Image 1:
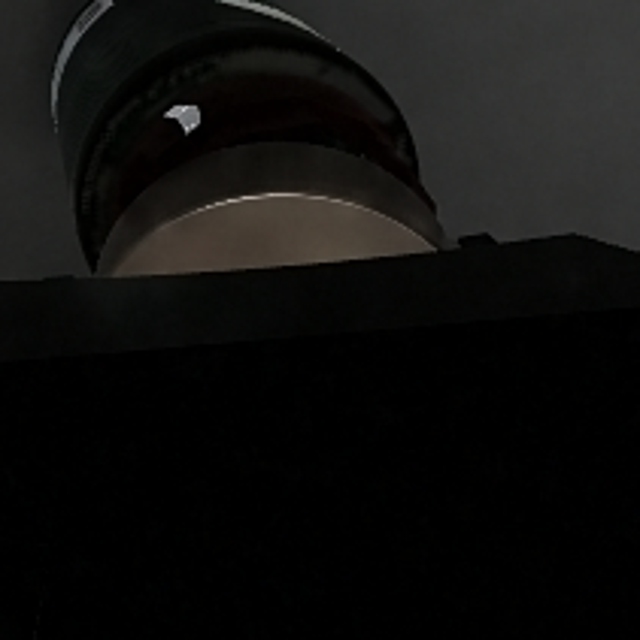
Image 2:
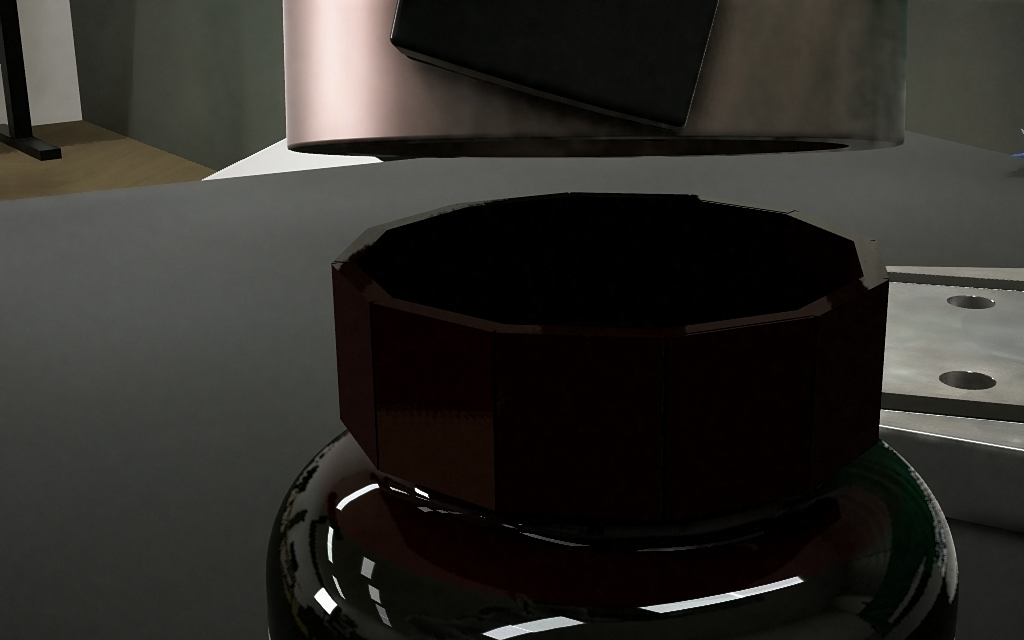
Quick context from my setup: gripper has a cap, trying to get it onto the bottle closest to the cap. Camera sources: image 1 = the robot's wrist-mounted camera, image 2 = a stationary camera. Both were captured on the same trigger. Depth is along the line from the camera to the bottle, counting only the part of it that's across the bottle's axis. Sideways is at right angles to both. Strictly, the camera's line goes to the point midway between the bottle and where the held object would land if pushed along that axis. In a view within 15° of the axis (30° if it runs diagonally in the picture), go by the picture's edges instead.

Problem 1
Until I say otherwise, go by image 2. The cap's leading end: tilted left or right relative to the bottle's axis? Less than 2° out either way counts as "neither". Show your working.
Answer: Leading end at (591, 149)
10 mm back along its center line: (591, 37)
If it were straight, that would be at (591, 37)
The difference has a component of 0.6 px left
At about 11.27 px/mm, that's 0.6 / 11.27 = 0.1 mm
Its rear end leans asin(0.1 / 10) = 1° that way, so its leading end points right
=> neither

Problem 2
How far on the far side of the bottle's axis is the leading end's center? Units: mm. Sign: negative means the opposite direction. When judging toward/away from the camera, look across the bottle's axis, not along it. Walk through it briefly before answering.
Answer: Image 2: leading end at (591, 149), bottle at (608, 250)
Image 1: leading end at (277, 308), bottle at (297, 268)
Let g be the gap along the axis, d the offset away from image 2's camera, and s the offset to the right in image 2
s ≈ -1.5 mm
In image 2 it looks 9.1 mm out along the axis: 0.97 g + 0.26 d = 9.1
In image 1 it looks -5.8 mm across the axis (right is positive): -0.94 d + 0.34 s = -5.8
Solving: g = 7.9 mm, d = 5.6 mm
=> 5.6

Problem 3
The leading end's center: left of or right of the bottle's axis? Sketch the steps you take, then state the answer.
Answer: Leading end at (591, 149), bottle at (608, 250)
Gap along the axis ≈ 7.9 mm
Pushed straight on, it lands at (591, 234)
Its miss has a component of 16.9 px left
Scale that way ≈ 11.12 px/mm
Offset = 16.9 / 11.12 = 1.5 mm
=> Left

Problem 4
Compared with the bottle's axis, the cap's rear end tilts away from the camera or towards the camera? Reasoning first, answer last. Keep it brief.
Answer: If it were straight, the cap would be seen about 79° from end-on
It's seen about 92° from end-on
Its rear end leans 92 - 79 = 13° away from the camera, so its leading end points towards the camera
=> Away
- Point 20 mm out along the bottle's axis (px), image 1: (337, 326)
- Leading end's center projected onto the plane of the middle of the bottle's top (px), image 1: (264, 286)

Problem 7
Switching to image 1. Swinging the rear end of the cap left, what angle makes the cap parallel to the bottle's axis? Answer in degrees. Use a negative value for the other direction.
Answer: -12
